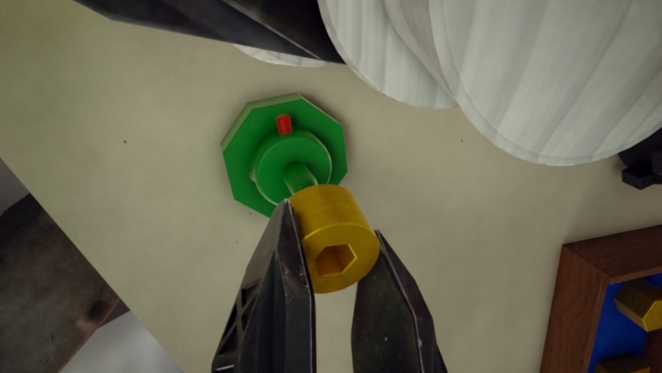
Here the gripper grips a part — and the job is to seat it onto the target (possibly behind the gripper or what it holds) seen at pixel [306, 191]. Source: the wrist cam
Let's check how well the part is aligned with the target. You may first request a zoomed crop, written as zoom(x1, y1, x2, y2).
zoom(270, 150, 410, 290)
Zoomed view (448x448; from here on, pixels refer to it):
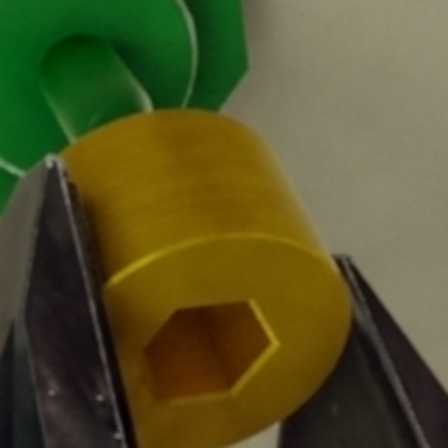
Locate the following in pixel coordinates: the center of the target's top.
(116, 130)
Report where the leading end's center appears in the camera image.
(150, 222)
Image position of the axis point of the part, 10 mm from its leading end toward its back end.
(181, 297)
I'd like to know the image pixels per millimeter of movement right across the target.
9.8
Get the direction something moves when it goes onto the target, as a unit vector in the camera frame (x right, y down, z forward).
[-0.29, -0.37, 0.89]
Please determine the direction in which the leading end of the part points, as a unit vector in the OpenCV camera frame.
[-0.29, -0.59, 0.75]
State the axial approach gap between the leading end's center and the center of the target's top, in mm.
17
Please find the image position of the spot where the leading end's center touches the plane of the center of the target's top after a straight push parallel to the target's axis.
(107, 152)
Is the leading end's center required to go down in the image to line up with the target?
No
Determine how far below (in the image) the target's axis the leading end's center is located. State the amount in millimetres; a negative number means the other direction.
2
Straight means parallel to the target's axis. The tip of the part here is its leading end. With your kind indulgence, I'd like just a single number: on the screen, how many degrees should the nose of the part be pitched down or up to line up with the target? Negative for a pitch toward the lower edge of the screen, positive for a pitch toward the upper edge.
-15°
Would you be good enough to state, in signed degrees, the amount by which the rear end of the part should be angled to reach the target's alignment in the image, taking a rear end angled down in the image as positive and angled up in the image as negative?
-15°
